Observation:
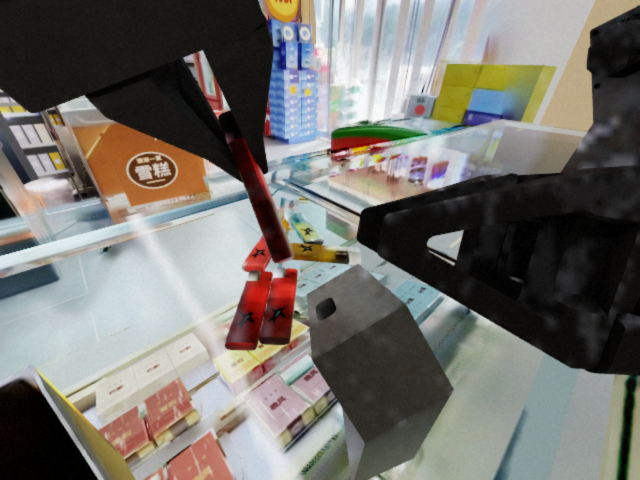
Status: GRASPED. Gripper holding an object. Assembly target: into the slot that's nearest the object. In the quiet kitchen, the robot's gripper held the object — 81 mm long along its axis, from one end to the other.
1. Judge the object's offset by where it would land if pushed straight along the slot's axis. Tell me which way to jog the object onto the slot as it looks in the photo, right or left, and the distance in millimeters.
Right, 4.9 millimeters
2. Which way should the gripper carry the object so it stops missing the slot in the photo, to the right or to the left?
It should carry it to the right.
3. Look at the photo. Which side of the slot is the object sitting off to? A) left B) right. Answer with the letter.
A
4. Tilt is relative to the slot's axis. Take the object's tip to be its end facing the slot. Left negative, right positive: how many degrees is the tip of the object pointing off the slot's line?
-10°
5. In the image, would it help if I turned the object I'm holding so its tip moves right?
Yes
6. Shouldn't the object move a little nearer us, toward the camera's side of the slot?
Yes
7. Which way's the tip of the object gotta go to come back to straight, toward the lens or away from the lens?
Away
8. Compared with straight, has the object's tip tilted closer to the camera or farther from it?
Closer to the camera.
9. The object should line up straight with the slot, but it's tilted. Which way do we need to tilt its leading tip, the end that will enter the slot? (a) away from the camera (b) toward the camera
a
